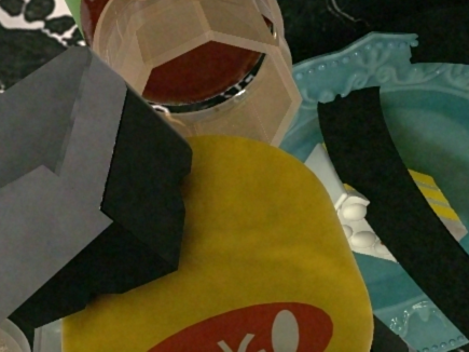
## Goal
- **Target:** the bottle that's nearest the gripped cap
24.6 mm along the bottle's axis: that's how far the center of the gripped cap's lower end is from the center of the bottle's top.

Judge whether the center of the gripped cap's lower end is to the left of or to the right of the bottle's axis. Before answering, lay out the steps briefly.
Leading end at (201, 244), bottle at (212, 111)
Gap along the axis ≈ 24.6 mm
Pushed straight on, it lands at (168, 121)
Its miss has a component of 45.3 px to the left
Scale that way ≈ 7.19 px/mm
Offset = 45.3 / 7.19 = 6.3 mm
=> left
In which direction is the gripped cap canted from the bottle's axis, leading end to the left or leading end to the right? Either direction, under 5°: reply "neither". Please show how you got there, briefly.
Leading end at (201, 244)
10 mm back along its center line: (212, 310)
If it were straight, that would be at (219, 311)
The difference has a component of 6.1 px to the left
At about 9.62 px/mm, that's 6.1 / 9.62 = 0.6 mm
Its tail end leans asin(0.6 / 10) = 3° that way, so its leading end points to the right
=> neither
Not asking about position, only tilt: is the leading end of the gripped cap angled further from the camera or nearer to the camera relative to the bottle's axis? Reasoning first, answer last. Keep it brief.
If it were straight, the gripped cap would be seen about 45° from end-on
It's seen about 43° from end-on
Its tail end leans 45 - 43 = 2° nearer to the camera, so its leading end points further from the camera
=> further
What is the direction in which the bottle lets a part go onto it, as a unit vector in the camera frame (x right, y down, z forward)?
[-0.14, -0.54, 0.83]
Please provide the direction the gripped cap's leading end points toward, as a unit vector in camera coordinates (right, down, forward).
[-0.06, -0.53, 0.85]
